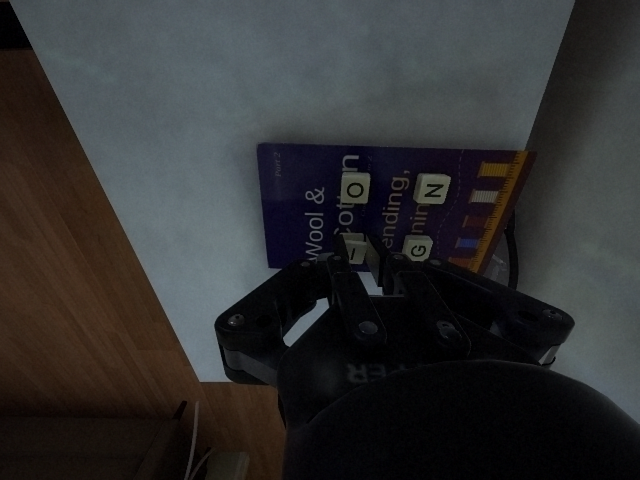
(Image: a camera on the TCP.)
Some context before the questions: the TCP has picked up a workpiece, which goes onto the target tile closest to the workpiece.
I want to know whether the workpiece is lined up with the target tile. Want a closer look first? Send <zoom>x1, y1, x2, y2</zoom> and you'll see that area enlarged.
<zoom>320, 210, 420, 310</zoom>
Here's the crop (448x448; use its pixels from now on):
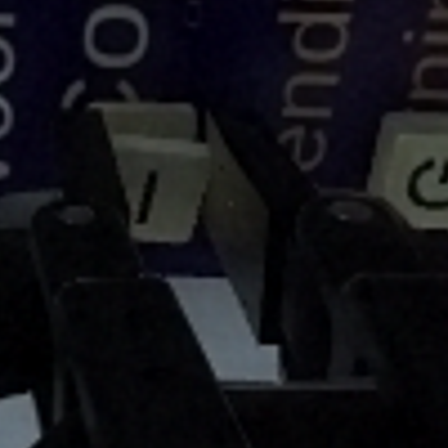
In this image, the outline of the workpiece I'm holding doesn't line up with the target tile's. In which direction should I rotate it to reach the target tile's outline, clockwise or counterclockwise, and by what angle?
Counterclockwise, 7°.
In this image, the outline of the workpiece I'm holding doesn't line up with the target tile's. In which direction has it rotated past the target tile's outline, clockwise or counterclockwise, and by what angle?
Clockwise, 7°.
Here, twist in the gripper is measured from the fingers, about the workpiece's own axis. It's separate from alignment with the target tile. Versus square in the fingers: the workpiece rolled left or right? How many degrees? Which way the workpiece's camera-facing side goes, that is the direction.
7° right
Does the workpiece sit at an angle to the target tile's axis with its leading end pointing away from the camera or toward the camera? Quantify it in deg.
6° toward
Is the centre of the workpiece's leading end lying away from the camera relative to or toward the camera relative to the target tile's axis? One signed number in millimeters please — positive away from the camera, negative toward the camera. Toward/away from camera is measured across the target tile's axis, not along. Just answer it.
-0.2
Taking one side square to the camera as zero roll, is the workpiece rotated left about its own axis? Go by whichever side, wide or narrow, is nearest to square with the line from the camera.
No
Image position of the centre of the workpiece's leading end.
(143,182)
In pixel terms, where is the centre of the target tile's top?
(139,160)
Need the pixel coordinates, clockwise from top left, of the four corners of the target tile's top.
(87,111), (198,112), (189,207), (83,205)
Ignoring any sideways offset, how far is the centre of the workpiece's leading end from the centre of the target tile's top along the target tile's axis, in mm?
8.3 mm
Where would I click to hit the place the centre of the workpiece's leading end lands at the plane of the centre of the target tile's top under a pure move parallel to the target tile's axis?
(138,159)
